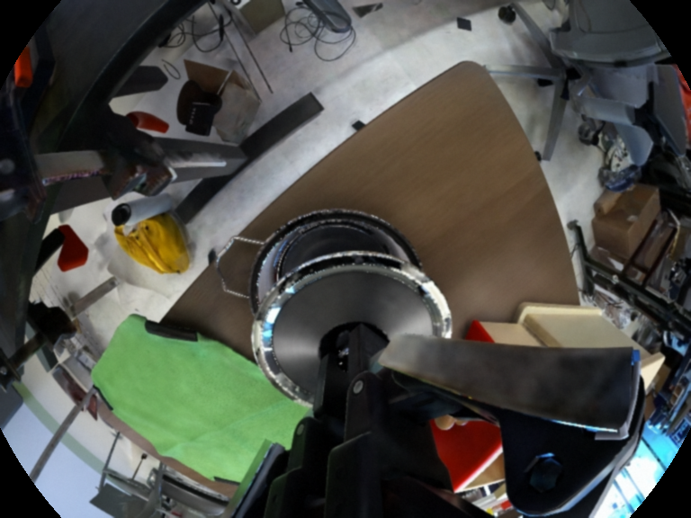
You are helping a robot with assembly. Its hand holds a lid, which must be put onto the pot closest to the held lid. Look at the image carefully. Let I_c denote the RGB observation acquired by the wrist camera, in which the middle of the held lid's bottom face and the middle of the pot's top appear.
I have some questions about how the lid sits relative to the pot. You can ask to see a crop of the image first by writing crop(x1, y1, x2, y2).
crop(190, 140, 530, 480)
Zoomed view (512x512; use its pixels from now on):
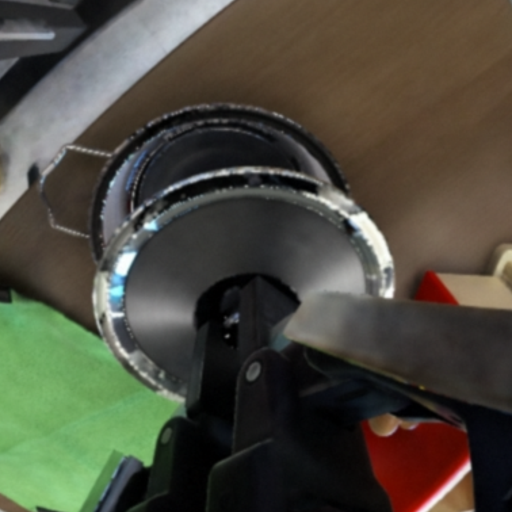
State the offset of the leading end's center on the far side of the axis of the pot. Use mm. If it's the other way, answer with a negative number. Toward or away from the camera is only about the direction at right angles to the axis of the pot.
12.8
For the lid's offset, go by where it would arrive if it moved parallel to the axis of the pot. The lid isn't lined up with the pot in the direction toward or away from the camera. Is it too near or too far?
Too far
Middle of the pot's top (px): x=222, y=242
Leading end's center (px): x=247, y=311
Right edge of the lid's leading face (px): x=371, y=294
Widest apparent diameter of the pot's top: 270 px
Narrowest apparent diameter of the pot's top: 238 px
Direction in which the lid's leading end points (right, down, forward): [-0.05, -0.32, 0.94]
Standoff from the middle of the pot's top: 25.0 mm
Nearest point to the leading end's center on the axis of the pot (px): x=224, y=281
